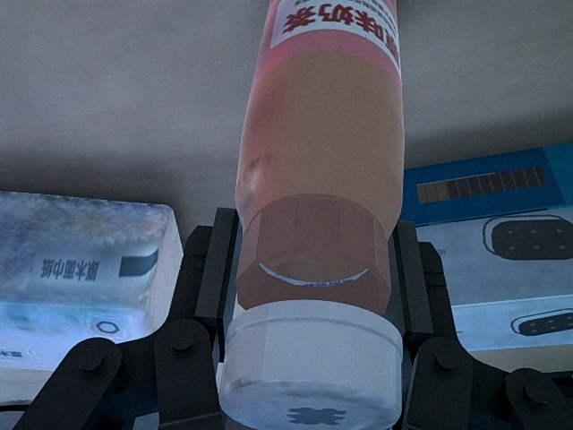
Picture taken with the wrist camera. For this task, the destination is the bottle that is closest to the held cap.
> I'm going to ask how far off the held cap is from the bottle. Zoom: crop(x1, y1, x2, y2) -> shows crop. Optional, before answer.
crop(210, 120, 520, 430)
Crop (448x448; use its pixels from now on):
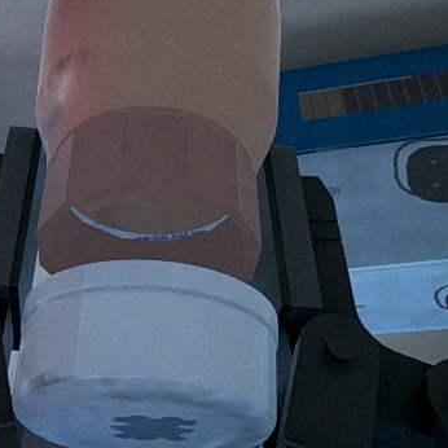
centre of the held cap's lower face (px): (149, 318)
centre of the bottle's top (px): (147, 257)
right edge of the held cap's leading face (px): (276, 326)
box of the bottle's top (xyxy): [36, 186, 259, 313]
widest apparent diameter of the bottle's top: 224 px
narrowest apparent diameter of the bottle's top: 126 px
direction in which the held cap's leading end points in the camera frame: [0.08, -0.79, 0.60]
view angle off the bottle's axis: 56 degrees
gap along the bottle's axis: 0.42 cm
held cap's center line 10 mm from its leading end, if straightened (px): (147, 377)
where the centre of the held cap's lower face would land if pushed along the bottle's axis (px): (149, 296)
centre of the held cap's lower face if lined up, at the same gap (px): (146, 280)
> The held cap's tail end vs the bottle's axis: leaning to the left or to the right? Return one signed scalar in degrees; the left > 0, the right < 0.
1
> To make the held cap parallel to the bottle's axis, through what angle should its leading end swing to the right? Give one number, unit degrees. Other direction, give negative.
-1
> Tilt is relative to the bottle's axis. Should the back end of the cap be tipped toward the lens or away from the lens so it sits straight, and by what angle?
Toward the lens, 5°
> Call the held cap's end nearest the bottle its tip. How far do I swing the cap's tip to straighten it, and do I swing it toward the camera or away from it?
5°, away from the camera
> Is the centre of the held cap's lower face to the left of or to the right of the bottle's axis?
right
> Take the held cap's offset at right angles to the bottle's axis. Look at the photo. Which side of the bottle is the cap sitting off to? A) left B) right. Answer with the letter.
B
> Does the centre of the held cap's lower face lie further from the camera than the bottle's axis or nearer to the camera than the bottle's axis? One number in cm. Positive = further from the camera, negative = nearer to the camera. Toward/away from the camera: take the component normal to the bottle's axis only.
1.14
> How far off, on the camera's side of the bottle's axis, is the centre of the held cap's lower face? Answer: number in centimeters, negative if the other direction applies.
-1.14
